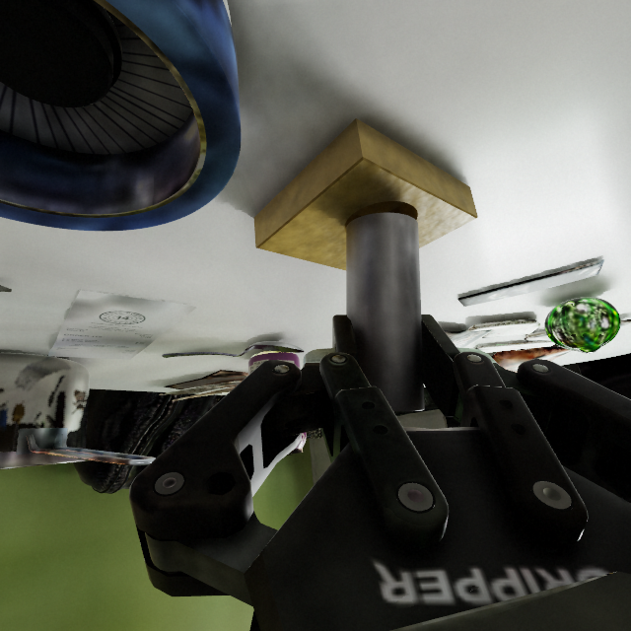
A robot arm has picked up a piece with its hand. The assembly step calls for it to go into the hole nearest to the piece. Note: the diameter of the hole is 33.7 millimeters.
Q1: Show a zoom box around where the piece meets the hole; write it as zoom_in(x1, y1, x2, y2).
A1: zoom_in(230, 100, 580, 450)
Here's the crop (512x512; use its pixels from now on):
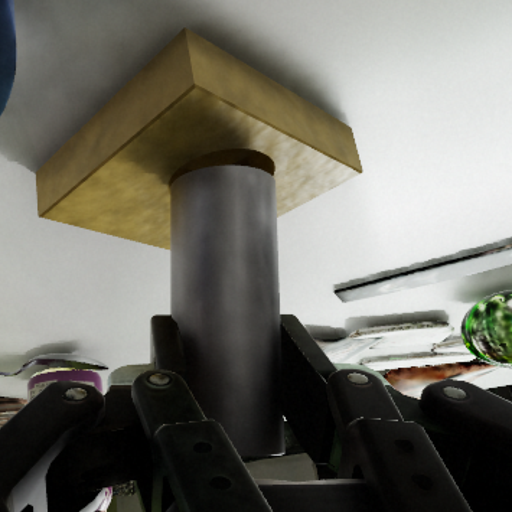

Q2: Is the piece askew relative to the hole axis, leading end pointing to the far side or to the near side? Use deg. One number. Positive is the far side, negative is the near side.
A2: -5.9

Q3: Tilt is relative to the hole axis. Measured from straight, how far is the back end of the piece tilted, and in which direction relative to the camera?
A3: 5.9°, away from the camera

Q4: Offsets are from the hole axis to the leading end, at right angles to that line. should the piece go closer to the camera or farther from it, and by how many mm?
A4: farther from the camera, 5.3 mm

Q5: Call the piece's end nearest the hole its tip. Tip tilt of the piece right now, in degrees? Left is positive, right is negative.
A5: -8.4°
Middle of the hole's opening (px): (220, 180)
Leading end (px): (222, 187)
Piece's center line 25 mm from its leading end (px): (223, 267)
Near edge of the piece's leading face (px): (217, 165)
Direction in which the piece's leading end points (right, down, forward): [0.01, -0.98, 0.18]
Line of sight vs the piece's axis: 67.2°
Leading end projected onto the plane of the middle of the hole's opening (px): (219, 171)
